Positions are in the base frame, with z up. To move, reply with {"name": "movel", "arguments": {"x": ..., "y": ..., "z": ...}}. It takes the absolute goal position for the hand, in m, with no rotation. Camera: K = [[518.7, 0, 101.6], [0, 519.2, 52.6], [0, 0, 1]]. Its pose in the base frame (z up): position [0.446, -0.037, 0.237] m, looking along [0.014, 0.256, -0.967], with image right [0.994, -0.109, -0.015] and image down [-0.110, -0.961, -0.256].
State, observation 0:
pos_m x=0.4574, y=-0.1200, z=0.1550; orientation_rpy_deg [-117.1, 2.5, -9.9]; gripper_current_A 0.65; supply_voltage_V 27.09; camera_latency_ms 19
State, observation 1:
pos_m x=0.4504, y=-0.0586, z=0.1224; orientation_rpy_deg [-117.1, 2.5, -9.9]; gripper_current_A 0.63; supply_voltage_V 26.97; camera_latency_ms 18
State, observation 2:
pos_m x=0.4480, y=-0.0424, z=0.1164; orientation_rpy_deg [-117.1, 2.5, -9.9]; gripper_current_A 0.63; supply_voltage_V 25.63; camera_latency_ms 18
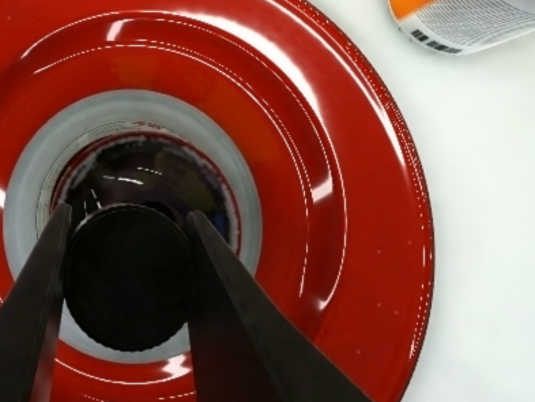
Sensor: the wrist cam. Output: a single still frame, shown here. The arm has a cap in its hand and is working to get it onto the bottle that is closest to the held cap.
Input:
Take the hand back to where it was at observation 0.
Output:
{"name": "movel", "arguments": {"x": 0.4574, "y": -0.1200, "z": 0.1550}}

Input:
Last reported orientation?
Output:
[-117.1, 2.5, -9.9]

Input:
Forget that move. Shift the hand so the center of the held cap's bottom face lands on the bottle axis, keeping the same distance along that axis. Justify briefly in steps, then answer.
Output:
Now at x=0.4480, y=-0.0424, z=0.1164
Move by x=0.0078, y=0.0046, z=0.0000
x: 0.4480 + 0.0078 = 0.4558
y: -0.0424 + 0.0046 = -0.0378
z: 0.1164 + 0.0000 = 0.1164
=> {"name": "movel", "arguments": {"x": 0.4558, "y": -0.0378, "z": 0.1164}}
